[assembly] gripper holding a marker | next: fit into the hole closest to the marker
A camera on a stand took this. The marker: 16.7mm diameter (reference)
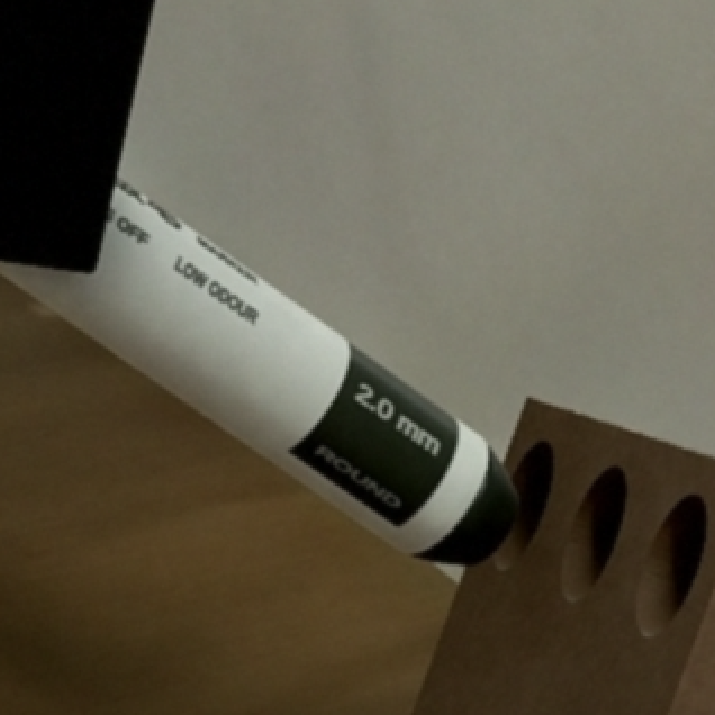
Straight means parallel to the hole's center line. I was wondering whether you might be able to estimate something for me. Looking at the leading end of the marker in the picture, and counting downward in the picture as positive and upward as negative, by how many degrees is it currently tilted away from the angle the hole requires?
+14°
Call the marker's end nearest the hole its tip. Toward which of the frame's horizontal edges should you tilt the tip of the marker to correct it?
Toward the top edge
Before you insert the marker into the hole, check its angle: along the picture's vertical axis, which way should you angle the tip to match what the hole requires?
Up
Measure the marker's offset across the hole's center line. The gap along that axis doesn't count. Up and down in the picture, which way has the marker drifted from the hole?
Down
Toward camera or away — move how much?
7.2 mm away from the camera.
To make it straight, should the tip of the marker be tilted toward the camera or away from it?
The tip should be tilted 8° toward the camera.
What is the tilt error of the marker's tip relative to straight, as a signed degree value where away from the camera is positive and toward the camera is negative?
+8°
